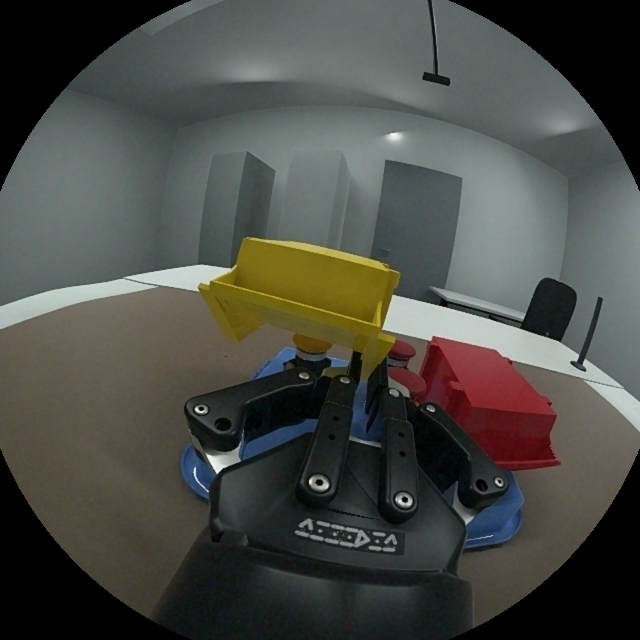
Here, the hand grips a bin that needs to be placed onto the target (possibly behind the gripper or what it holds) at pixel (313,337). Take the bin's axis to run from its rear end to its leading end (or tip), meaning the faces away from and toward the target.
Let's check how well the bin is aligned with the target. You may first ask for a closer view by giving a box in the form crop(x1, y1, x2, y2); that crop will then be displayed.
crop(200, 210, 410, 420)
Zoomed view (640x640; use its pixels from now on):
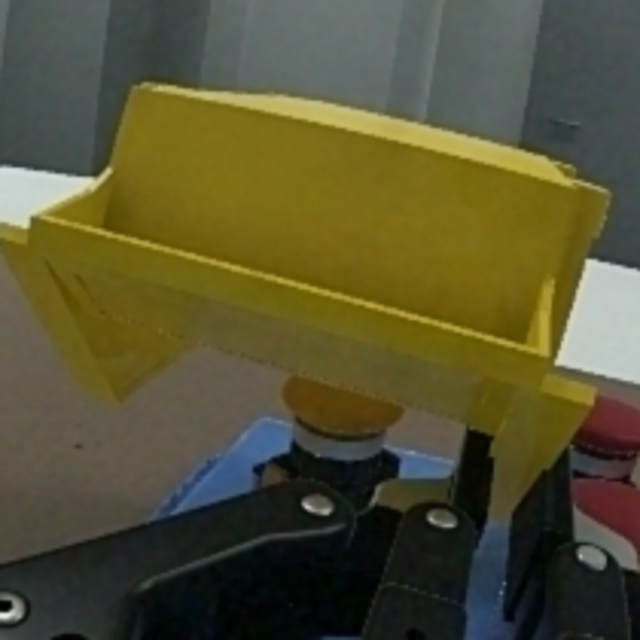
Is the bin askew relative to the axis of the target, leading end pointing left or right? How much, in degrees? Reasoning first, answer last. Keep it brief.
Leading end at [348, 364]
50 mm back along its center line: [383, 212]
If it were straight, that would be at [372, 210]
The difference has a component of 11.6 px right
At about 3.32 px/mm, that's 11.6 / 3.32 = 3.5 mm
Its rear end leans asin(3.5 / 50) = 4° that way, so its leading end points left
Final answer: Left, 4°
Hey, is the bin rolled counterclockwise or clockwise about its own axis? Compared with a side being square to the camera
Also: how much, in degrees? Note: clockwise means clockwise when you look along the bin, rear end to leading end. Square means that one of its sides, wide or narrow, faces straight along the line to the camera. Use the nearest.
Clockwise, 8°
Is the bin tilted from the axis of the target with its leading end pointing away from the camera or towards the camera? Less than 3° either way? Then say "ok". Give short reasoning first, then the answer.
If it were straight, the bin would be seen about 70° from end-on
It's seen about 69° from end-on
Its rear end leans 70 - 69 = 1° towards the camera, so its leading end points away from the camera
Final answer: ok
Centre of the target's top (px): [345, 387]
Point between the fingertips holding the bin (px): [505, 468]
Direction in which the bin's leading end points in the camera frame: [-0.22, 0.92, 0.32]
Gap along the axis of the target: 5.5 mm
